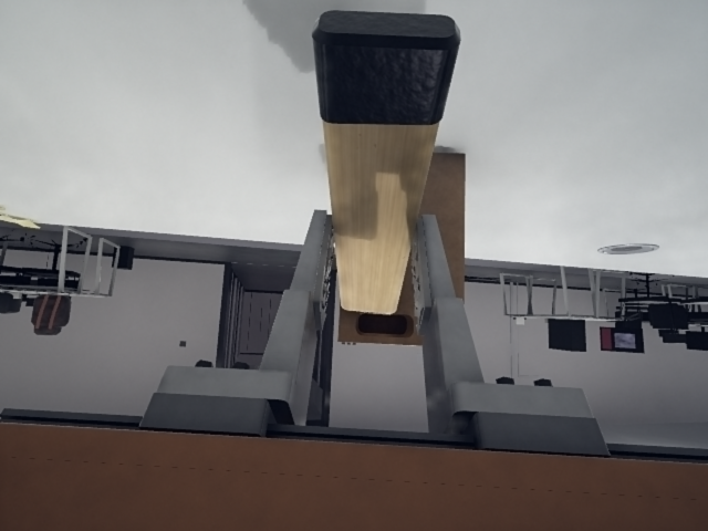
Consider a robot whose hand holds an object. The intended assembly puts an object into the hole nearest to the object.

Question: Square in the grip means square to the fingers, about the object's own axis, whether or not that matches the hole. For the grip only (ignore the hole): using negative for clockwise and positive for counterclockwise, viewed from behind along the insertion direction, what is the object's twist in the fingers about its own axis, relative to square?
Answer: -2°

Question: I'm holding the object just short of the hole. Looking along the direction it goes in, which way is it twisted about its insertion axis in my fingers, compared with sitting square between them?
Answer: Clockwise

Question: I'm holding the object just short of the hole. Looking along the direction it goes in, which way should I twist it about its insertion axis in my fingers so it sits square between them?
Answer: Counterclockwise

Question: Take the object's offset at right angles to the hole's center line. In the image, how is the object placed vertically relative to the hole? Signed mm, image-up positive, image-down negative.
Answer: +10.7 mm

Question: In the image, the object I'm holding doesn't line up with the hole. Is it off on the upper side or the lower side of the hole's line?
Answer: upper

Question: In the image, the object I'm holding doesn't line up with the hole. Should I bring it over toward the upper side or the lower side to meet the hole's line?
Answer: lower

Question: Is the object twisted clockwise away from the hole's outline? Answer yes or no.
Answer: Yes

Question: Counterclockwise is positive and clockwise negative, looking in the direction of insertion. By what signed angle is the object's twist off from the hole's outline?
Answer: -2°

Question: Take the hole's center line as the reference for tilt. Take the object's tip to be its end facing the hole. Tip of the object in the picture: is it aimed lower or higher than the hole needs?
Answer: lower

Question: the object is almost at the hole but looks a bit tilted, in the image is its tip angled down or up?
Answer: its tip is angled down.

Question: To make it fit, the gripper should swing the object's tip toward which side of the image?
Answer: Right

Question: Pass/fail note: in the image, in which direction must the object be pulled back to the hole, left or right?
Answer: Right

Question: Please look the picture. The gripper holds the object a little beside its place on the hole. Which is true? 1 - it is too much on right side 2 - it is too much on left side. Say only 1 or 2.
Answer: 2
